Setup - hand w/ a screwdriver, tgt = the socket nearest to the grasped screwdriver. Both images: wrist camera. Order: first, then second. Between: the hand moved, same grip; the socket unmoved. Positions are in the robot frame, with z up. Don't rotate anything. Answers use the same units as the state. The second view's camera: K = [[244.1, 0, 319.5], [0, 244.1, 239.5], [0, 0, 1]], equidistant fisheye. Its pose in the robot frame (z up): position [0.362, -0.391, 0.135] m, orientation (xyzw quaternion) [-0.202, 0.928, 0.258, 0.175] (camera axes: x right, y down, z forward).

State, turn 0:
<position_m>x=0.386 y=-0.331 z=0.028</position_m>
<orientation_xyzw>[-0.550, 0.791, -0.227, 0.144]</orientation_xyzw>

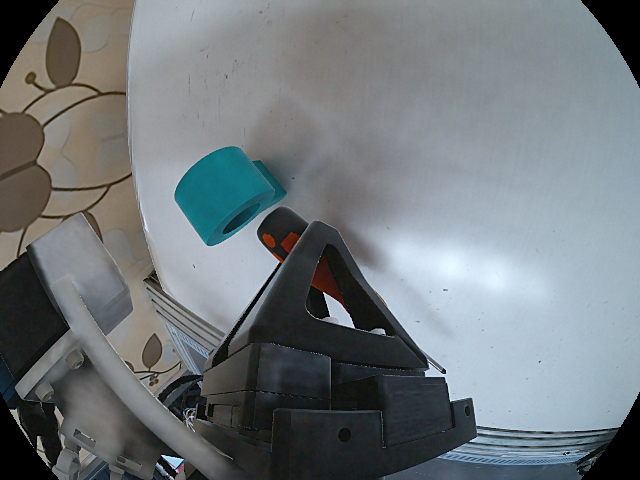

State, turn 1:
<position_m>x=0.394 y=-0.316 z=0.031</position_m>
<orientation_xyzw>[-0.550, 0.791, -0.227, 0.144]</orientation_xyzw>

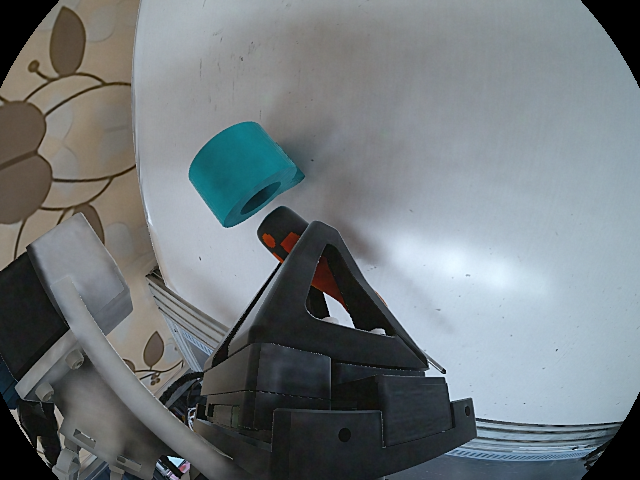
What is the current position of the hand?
x=0.394 y=-0.316 z=0.031
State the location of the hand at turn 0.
x=0.386 y=-0.331 z=0.028
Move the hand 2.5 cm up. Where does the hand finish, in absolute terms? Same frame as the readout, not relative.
x=0.394 y=-0.316 z=0.056
